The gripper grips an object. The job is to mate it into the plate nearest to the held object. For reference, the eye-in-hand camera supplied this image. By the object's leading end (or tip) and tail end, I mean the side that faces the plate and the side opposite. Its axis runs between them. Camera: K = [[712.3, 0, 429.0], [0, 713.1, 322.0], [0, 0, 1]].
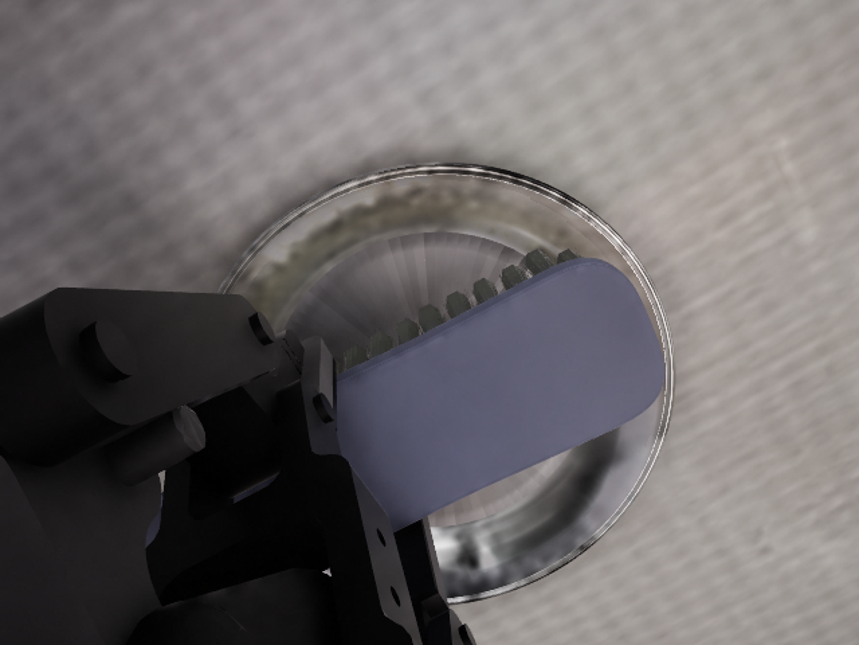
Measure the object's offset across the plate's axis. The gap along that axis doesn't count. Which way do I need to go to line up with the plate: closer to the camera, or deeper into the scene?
Deeper into the scene.
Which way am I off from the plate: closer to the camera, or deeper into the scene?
Closer to the camera.
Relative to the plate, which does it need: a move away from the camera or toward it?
away
